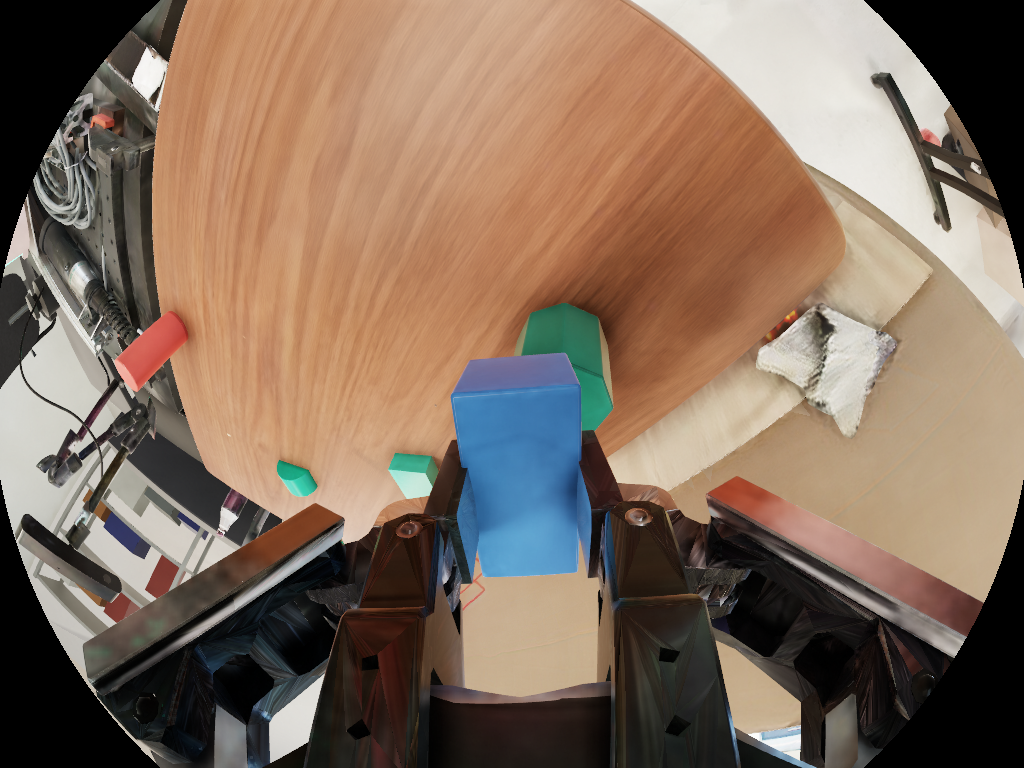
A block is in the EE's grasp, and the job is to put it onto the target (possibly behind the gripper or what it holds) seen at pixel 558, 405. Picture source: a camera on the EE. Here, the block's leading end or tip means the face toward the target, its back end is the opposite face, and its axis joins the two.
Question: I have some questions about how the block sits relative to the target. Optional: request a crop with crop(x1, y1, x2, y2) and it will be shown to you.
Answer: crop(400, 330, 650, 580)
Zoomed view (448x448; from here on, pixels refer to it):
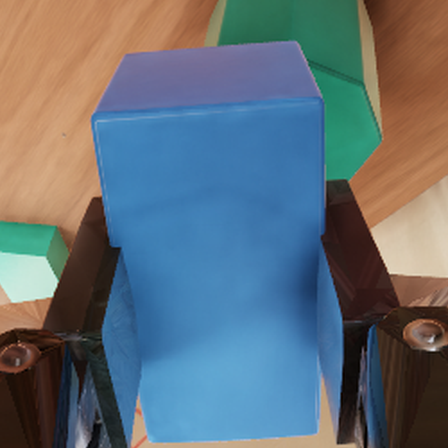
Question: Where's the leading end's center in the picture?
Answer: [222, 206]
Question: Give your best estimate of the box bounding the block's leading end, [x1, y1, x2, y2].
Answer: [122, 38, 304, 337]
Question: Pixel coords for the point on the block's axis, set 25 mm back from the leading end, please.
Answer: [223, 288]
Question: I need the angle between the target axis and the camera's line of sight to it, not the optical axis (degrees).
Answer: 44°
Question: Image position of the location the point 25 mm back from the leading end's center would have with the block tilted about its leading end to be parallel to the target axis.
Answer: [202, 329]
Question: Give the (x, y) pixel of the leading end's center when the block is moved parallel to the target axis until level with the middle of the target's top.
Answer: [234, 132]
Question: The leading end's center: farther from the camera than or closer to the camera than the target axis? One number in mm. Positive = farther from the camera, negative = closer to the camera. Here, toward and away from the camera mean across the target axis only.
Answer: 1
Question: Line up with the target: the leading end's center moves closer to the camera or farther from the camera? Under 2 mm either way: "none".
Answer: none
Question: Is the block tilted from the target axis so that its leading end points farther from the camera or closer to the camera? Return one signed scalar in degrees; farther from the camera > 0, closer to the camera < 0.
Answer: 23
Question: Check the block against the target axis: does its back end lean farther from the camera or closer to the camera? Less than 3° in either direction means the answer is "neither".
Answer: closer
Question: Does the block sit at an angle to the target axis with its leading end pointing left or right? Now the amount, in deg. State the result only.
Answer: left, 6°
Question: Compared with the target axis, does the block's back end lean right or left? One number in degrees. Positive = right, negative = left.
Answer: 6
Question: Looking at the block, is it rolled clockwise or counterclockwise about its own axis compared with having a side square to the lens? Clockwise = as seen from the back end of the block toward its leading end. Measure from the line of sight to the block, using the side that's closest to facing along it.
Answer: counterclockwise
